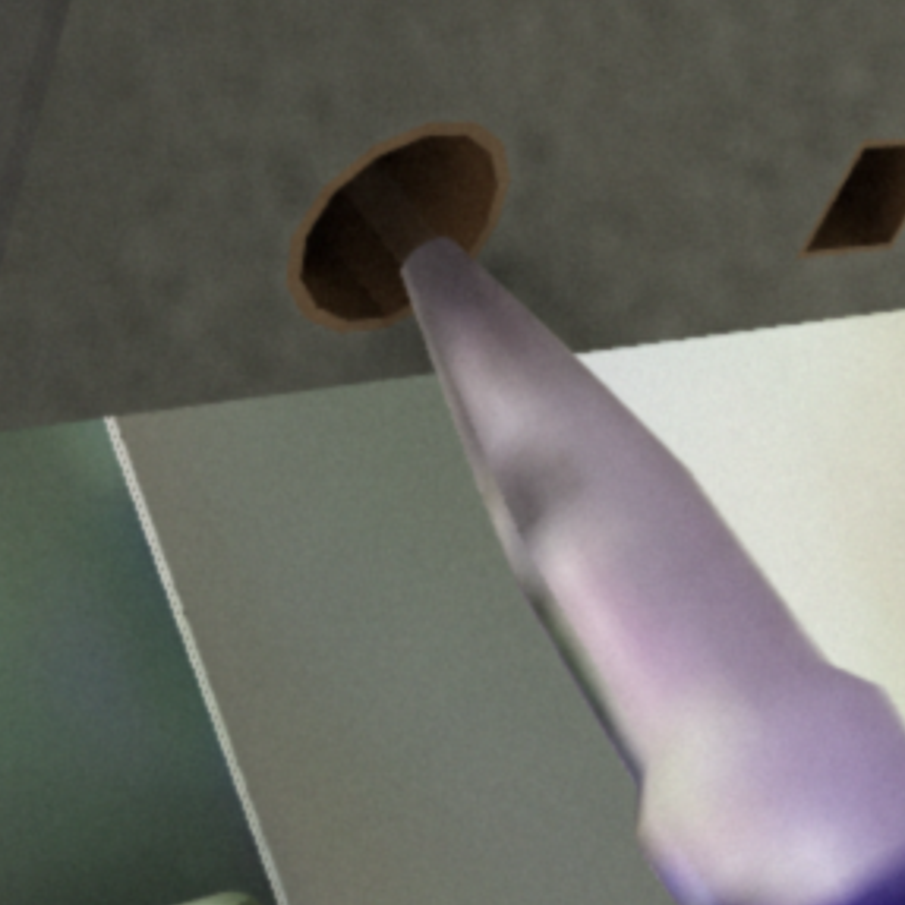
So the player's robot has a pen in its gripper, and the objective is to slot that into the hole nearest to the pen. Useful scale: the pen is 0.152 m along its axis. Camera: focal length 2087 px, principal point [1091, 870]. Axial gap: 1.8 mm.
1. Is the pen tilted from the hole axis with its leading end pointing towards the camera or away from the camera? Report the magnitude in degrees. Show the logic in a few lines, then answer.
If it were straight, the pen would be seen about 56° from end-on
It's seen about 61° from end-on
Its back end leans 61 - 56 = 5° away from the camera, so its leading end points towards the camera
So: towards, 5 deg

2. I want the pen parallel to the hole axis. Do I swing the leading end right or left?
left
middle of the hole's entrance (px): [405, 230]
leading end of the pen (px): [427, 259]
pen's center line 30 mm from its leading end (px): [818, 841]
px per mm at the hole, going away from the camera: 14.6
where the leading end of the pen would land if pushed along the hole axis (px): [403, 229]
